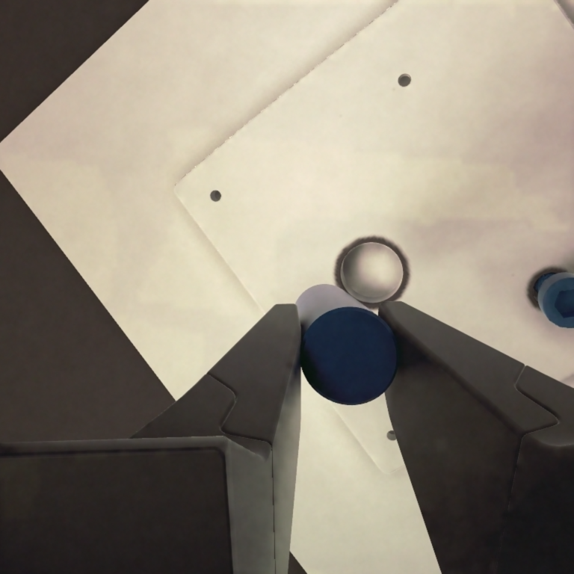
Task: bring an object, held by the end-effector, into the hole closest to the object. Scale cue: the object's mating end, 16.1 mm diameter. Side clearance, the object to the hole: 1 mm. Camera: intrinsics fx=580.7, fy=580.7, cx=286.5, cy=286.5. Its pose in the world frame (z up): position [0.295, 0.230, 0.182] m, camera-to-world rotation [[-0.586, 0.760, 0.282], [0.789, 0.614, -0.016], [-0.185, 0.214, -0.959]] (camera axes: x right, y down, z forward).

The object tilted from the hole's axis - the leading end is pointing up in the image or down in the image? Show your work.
Leading end at (325, 316)
30 mm back along its center line: (338, 337)
If it were straight, that would be at (305, 358)
The difference has a component of 21.4 px up in the image
At about 5.01 px/mm, that's 21.4 / 5.01 = 4.3 mm
Its tail end leans asin(4.3 / 30) = 8° that way, so its leading end points down in the image
Answer: Down

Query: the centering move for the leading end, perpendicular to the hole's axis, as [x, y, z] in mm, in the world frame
[-9.4, 4.8, 0.0]

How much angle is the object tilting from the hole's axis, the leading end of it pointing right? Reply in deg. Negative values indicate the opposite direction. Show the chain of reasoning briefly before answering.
Leading end at (325, 316)
30 mm back along its center line: (338, 337)
If it were straight, that would be at (305, 358)
The difference has a component of 31.4 px right
At about 5.23 px/mm, that's 31.4 / 5.23 = 6.0 mm
Its tail end leans asin(6.0 / 30) = 12° that way, so its leading end points left
Answer: -12

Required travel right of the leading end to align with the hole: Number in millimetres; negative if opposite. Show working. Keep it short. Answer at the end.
Leading end at (325, 316), hole at (371, 273)
Gap along the axis ≈ 32.1 mm
Pushed straight in, it lands at (338, 288)
Its miss has a component of 32.4 px left
Scale that way ≈ 3.45 px/mm
Offset = 32.4 / 3.45 = 9.4 mm
Answer: 9.4

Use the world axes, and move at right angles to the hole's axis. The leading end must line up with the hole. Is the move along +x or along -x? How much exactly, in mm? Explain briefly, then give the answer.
Move right ≈ 9.4 mm, along [-0.60, 0.80, 0.00]
Move down in the image ≈ -4.7 mm, along [0.80, 0.60, 0.00]
x: 9.4 × -0.6 + -4.7 × 0.8 = -9.4 mm
Answer: -x, 9.4 mm

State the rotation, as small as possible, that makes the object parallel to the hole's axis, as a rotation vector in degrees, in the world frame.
[4, 14, 0]

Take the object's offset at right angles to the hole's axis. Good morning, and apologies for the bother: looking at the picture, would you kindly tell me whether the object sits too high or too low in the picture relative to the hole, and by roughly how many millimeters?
Too low, by 4.7 mm

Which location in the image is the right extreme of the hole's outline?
(403, 274)

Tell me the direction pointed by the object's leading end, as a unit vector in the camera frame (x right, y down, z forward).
[-0.02, -0.08, 1.00]

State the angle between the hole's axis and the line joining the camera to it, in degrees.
11 degrees
